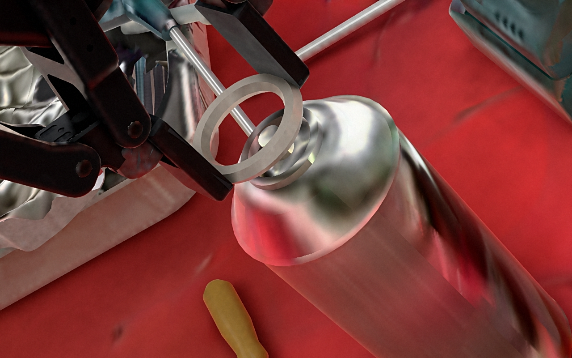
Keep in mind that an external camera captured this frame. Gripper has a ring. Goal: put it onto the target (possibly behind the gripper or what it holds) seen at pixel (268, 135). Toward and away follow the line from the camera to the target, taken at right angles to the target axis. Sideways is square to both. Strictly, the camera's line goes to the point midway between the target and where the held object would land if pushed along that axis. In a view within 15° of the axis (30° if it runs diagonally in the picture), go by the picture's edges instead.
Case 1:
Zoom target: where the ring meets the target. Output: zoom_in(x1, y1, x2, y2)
zoom_in(160, 50, 340, 230)
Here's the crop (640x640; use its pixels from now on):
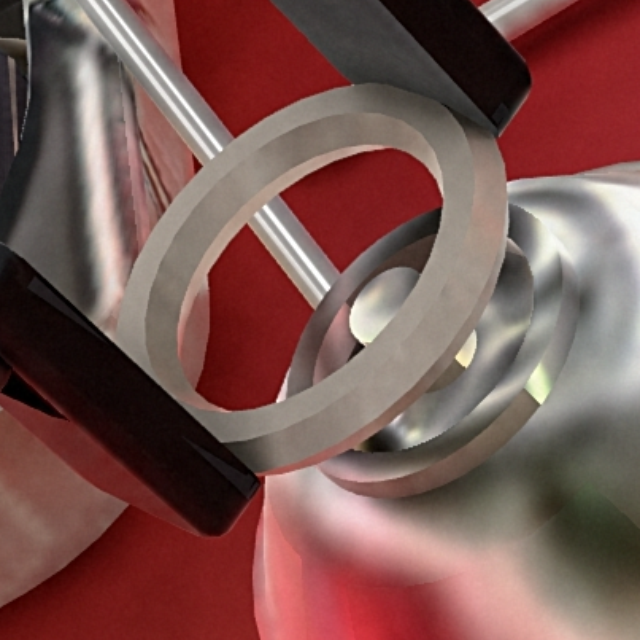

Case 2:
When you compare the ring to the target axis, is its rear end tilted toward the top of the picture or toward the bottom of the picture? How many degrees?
1 degree up

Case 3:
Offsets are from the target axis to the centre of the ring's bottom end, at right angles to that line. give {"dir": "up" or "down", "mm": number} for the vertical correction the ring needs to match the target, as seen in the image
{"dir": "up", "mm": 3.1}

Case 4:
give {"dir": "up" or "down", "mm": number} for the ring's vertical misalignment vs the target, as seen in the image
{"dir": "down", "mm": 3.1}

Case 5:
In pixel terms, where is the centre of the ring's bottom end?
[326, 294]

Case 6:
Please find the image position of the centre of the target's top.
[386, 304]

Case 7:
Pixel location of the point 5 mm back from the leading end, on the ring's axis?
[295, 263]

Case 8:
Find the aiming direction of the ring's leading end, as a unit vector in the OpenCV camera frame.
[0.54, 0.53, 0.66]

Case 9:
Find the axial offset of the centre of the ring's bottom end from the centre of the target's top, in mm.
3.8

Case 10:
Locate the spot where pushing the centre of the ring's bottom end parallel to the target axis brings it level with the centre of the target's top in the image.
[350, 317]

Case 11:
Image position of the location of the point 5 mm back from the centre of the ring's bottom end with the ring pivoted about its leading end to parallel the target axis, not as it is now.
[294, 263]
